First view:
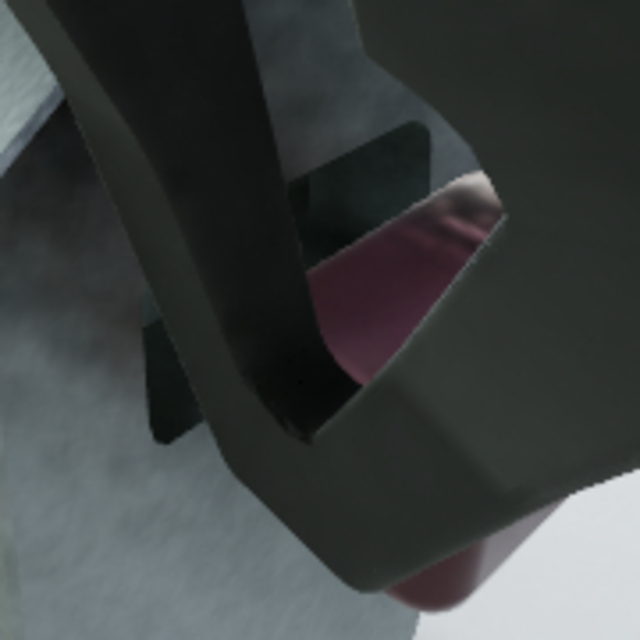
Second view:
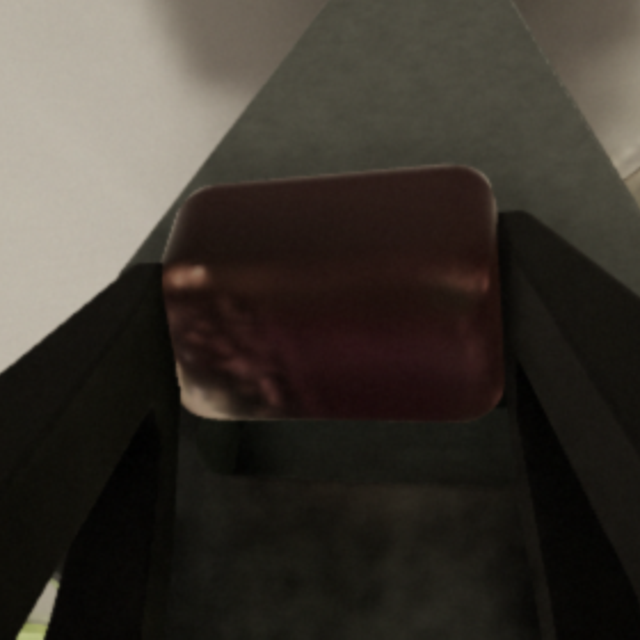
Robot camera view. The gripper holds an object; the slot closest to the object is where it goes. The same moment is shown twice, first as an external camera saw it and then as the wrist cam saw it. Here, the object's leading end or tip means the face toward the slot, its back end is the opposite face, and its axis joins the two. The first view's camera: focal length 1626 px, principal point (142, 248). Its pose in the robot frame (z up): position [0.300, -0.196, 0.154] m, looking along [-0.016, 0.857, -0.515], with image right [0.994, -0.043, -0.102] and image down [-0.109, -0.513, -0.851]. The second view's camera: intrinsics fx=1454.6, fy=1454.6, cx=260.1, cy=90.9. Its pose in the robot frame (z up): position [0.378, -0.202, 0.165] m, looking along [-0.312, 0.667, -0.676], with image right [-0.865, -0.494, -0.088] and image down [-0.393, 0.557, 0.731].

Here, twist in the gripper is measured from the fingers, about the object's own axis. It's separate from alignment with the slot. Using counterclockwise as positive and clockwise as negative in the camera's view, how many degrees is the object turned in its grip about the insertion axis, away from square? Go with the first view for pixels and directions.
-9°
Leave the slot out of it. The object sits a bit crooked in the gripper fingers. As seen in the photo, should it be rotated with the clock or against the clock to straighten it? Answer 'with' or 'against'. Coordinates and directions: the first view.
against
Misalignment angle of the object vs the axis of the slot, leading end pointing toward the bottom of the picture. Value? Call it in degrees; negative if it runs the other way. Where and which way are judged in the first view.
-7
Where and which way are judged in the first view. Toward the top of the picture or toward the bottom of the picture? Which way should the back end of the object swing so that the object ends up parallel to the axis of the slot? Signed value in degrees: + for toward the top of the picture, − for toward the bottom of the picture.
7
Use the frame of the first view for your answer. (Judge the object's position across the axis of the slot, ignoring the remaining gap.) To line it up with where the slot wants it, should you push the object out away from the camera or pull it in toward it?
Pull in
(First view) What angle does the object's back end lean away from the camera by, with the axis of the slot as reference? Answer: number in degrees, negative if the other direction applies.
7
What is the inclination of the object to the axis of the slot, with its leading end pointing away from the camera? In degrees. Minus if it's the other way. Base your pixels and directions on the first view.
-7
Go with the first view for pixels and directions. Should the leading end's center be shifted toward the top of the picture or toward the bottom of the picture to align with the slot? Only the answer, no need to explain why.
Up
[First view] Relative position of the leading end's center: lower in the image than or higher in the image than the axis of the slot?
Lower
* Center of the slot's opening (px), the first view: (299, 268)
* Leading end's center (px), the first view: (348, 297)
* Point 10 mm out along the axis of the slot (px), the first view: (405, 310)
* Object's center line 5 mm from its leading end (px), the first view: (401, 327)
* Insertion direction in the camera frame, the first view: [-0.72, -0.30, 0.63]
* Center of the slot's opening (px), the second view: (363, 410)
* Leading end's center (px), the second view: (345, 375)
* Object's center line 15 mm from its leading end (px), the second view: (314, 269)
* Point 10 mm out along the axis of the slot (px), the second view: (343, 357)
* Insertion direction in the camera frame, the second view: [0.24, 0.67, 0.70]
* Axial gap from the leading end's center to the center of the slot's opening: 4 mm
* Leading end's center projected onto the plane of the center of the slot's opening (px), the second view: (353, 395)
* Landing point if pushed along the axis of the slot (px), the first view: (309, 282)
